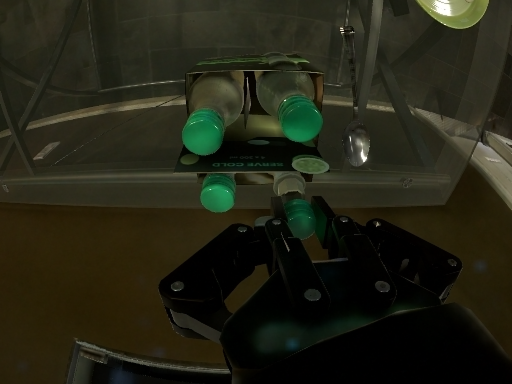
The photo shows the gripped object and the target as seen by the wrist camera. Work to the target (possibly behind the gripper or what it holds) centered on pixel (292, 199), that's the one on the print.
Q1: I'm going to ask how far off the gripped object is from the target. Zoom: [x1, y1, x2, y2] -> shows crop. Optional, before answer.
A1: [240, 170, 340, 270]
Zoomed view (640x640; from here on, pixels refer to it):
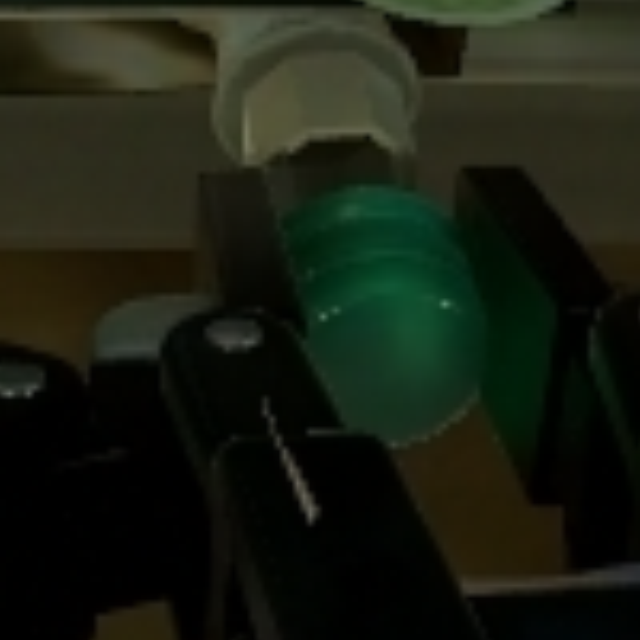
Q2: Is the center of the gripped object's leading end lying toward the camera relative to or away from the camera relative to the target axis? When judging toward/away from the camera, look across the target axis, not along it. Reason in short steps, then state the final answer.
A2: Leading end at [354, 271], target at [335, 190]
Gap along the axis ≈ 9.0 mm
Pushed straight on, it lands at [343, 216]
Its miss has a component of 27.0 px away from the camera
Scale that way ≈ 6.17 px/mm
Offset = 27.0 / 6.17 = 4.4 mm
Final answer: Away
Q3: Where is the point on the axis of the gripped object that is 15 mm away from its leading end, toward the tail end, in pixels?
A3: [376, 365]
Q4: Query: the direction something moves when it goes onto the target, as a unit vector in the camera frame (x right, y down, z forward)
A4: [-0.03, -0.65, 0.76]
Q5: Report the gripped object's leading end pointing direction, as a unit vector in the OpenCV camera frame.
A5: [-0.03, -0.60, 0.80]
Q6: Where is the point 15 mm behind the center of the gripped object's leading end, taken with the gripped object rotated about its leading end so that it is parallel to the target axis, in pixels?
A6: [376, 371]
